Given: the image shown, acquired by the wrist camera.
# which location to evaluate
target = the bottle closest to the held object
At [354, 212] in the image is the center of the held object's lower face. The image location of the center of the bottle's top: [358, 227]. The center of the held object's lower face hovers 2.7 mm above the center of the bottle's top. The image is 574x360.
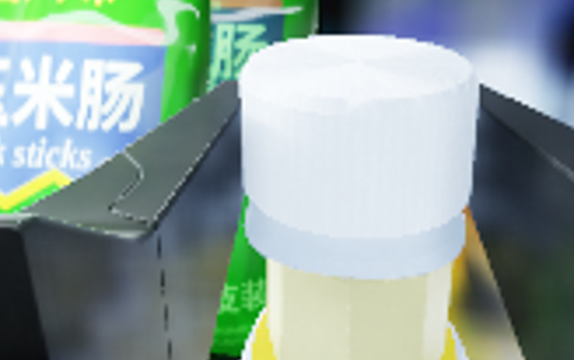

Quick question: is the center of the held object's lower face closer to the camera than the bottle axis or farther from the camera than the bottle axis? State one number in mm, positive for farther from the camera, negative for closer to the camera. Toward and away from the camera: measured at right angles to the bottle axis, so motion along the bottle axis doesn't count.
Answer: 0.2
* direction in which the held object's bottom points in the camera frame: [0.00, 0.96, 0.28]
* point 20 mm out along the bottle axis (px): [363, 117]
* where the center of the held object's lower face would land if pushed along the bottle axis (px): [353, 226]
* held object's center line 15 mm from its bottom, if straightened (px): [357, 129]
